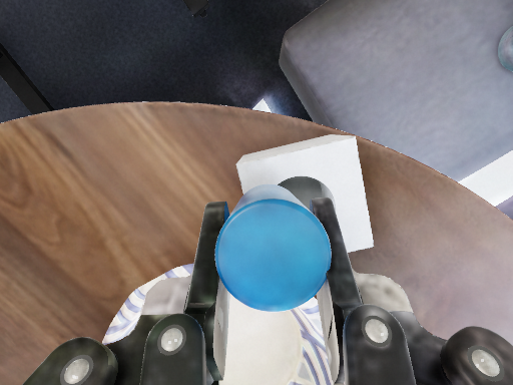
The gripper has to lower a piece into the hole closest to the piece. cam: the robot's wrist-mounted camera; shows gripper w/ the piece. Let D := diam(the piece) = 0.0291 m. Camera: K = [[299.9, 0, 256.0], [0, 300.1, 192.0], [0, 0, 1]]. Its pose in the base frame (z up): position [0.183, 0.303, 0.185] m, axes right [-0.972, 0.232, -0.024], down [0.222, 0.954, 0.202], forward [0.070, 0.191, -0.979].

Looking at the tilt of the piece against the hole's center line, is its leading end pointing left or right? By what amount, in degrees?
left, 2°
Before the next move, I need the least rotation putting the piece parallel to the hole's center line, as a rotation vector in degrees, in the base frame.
[-6, 2, 0]
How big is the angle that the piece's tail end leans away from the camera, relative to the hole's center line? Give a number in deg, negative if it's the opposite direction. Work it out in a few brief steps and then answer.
Leading end at [268, 216]
50 mm back along its center line: [271, 246]
If it were straight, that would be at [270, 265]
The difference has a component of 18.1 px toward the camera
At about 3.35 px/mm, that's 18.1 / 3.35 = 5.4 mm
Its tail end leans asin(5.4 / 50) = 6° that way, so its leading end points away from the camera
So: -6
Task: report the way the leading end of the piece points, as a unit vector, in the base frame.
[0.03, 0.11, -0.99]
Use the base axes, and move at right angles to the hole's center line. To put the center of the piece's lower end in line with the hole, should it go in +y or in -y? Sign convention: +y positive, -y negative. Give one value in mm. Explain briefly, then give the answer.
Move right ≈ 14.7 mm, along [-1.00, -0.02, 0.00]
Move away from the camera ≈ 2.4 mm, along [-0.02, 1.00, 0.00]
y: 14.7 × -0.02 + 2.4 × 1.0 = 2.1 mm
So: 2.1
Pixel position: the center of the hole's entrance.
[300, 210]
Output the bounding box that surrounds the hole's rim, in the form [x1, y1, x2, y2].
[265, 176, 335, 243]
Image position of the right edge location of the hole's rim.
[335, 202]
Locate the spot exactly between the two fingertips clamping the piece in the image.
[269, 220]
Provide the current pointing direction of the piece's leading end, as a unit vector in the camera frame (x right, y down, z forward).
[0.02, -0.09, 1.00]
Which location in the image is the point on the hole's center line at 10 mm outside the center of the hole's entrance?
[303, 216]
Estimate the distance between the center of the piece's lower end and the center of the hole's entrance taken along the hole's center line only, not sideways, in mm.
5.0 mm
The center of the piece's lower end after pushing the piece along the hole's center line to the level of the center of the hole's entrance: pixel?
[268, 213]
